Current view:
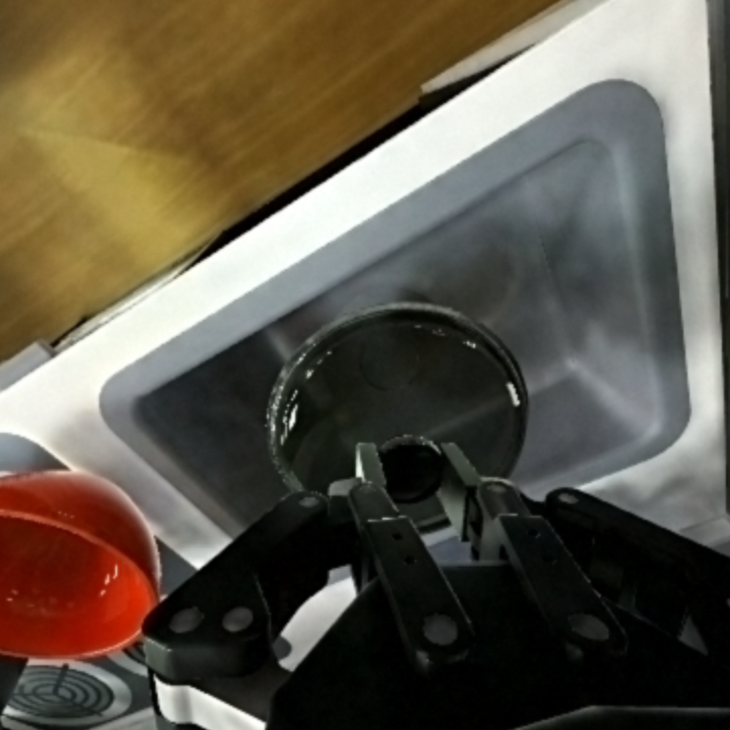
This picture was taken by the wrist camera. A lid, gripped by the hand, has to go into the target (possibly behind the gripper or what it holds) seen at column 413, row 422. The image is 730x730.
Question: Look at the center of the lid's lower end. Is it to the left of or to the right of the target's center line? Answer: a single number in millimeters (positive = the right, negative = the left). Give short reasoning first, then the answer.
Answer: Leading end at (396,430), target at (413,422)
Gap along the axis ≈ 11.4 mm
Pushed straight in, it lands at (392,417)
Its miss has a component of 17.8 px to the left
Scale that way ≈ 2.03 px/mm
Offset = 17.8 / 2.03 = 8.8 mm
Final answer: -8.8
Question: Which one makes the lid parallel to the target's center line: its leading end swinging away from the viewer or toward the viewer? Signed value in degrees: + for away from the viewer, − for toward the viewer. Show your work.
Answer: If it were straight, the lid would be seen about 37° from end-on
It's seen about 31° from end-on
Its rear end leans 37 - 31 = 6° toward the viewer, so its leading end points away from the viewer
Final answer: -6
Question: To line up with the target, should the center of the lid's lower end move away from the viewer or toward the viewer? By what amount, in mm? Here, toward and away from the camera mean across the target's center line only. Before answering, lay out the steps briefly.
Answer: Leading end at (396,430), target at (413,422)
Gap along the axis ≈ 11.4 mm
Pushed straight in, it lands at (392,417)
Its miss has a component of 11.0 px toward the viewer
Scale that way ≈ 1.63 px/mm
Offset = 11.0 / 1.63 = 6.7 mm
Final answer: Away, 6.7 mm
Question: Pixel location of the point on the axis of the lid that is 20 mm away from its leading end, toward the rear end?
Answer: (403,453)
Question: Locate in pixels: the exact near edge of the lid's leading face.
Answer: (356,309)
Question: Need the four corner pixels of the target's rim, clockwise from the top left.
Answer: (125,406), (616,121), (663,436), (306,580)
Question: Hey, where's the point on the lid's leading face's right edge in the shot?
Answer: (525,391)
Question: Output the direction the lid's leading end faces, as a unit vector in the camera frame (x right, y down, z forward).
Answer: [-0.02, -0.44, 0.90]
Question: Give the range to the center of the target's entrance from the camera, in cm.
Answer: 20.9 cm
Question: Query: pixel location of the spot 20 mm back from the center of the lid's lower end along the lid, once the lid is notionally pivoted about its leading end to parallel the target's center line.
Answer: (404,457)
